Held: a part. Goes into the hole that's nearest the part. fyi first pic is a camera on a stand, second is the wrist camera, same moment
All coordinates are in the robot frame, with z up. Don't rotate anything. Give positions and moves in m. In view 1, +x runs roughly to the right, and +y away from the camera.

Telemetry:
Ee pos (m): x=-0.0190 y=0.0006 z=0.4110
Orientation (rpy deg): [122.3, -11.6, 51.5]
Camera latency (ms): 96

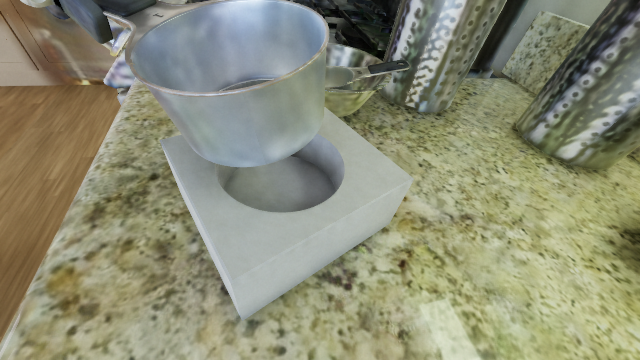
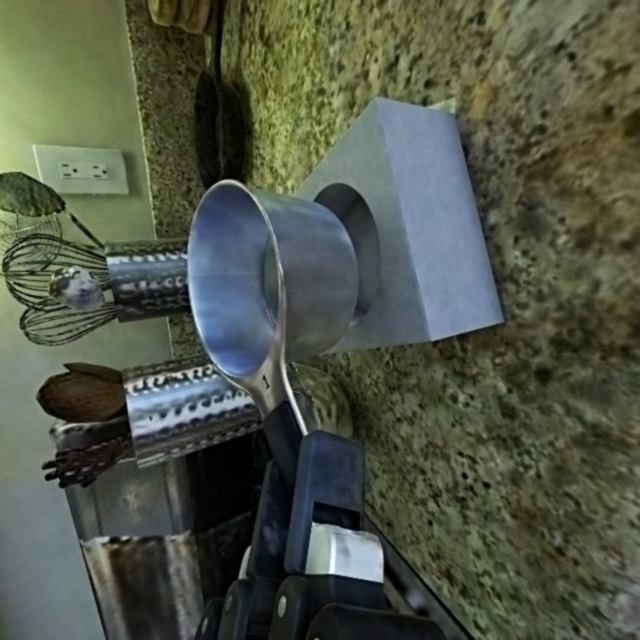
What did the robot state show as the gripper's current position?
x=-0.0190 y=0.0006 z=0.4110
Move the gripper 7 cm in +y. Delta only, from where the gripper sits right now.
x=0.0000 y=0.0700 z=0.0000
